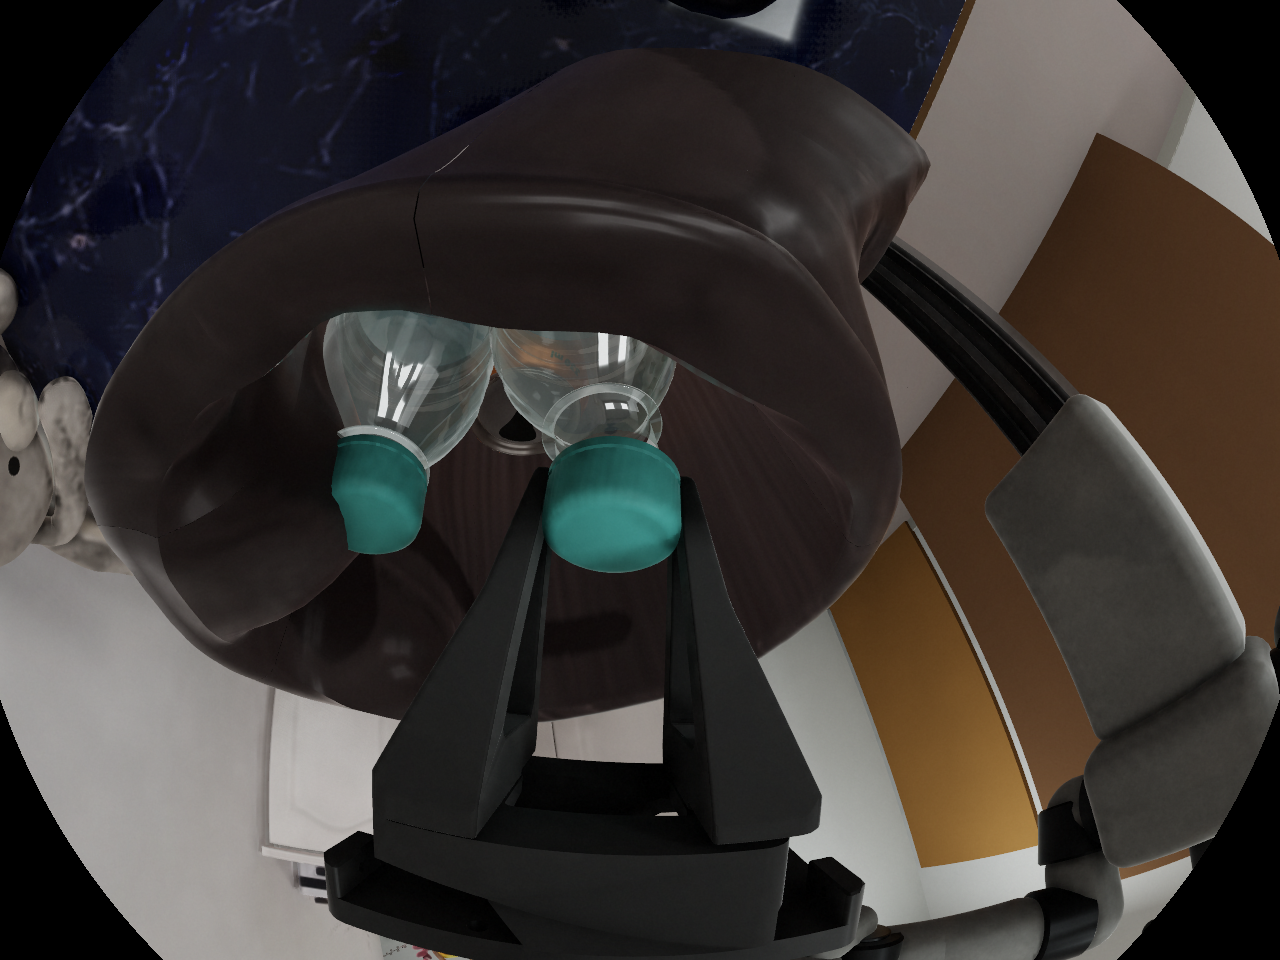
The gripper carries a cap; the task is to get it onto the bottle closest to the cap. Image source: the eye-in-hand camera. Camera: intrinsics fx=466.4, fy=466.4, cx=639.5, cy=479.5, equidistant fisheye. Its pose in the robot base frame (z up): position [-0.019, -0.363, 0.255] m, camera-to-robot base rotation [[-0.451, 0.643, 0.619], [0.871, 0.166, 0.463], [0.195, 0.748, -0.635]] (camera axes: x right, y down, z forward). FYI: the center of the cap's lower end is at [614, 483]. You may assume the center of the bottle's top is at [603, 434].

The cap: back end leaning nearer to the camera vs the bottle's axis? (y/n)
yes
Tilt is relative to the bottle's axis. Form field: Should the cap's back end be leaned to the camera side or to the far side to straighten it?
The back end should be leaned 2° to the far side.
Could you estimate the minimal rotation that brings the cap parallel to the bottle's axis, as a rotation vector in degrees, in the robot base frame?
[-11, -5, 0]
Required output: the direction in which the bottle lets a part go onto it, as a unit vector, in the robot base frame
[0.00, 0.00, -1.00]
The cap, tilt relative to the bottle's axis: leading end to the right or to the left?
right
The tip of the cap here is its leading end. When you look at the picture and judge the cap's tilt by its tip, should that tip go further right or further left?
The tip should go further left.
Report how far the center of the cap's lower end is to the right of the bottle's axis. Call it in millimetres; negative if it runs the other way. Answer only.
0
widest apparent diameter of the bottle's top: 123 px
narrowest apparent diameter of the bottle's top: 88 px
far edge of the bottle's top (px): [611, 474]
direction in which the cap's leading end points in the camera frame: [0.01, -0.76, 0.65]
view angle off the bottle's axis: 44°
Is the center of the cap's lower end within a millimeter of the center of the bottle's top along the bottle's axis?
no
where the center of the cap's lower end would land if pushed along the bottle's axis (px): [603, 433]
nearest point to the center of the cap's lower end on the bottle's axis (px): [613, 484]
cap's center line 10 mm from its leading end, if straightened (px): [621, 516]
